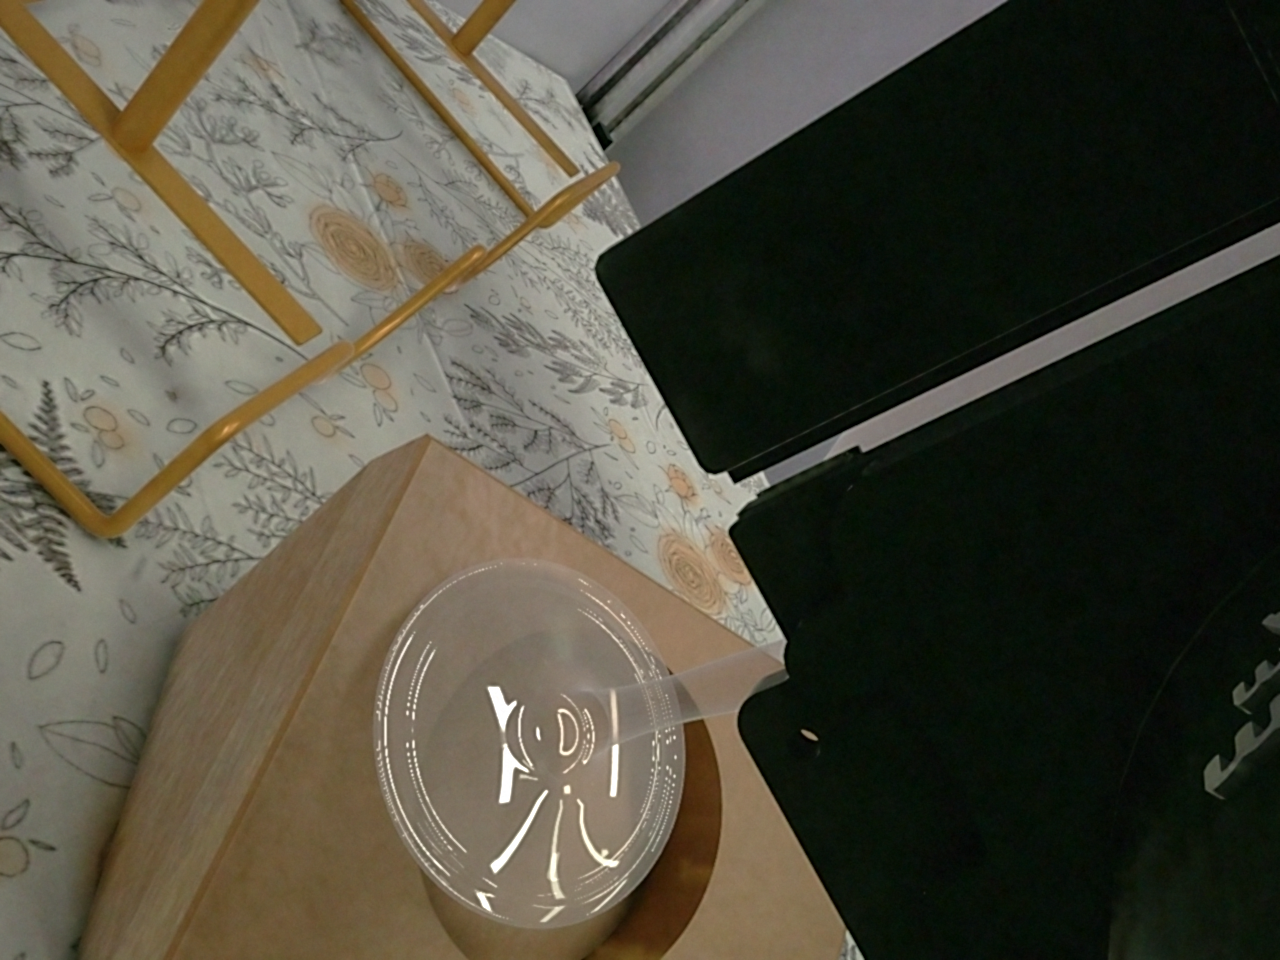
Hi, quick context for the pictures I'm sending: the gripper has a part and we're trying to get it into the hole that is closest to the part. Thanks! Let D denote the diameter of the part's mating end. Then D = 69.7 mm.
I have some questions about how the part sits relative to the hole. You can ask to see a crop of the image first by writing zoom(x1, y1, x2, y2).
zoom(130, 220, 870, 960)
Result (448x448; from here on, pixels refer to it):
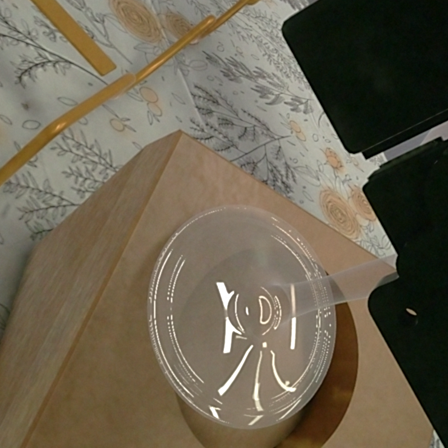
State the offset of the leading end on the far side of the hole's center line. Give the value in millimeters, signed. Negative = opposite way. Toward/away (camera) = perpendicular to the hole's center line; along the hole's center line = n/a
-14.8
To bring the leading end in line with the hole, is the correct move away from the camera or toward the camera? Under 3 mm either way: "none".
away
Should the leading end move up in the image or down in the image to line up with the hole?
down
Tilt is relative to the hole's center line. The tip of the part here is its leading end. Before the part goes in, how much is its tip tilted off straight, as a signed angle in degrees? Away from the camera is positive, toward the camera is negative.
-3.1°
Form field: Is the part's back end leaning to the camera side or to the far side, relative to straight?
The back end leans 3.1° to the far side.
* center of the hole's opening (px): (272, 355)
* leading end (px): (246, 312)
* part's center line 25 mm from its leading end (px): (293, 300)
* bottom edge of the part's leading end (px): (251, 428)
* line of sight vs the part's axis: 33.9°
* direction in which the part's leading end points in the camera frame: [-0.60, 0.29, 0.74]
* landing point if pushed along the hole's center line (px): (234, 313)
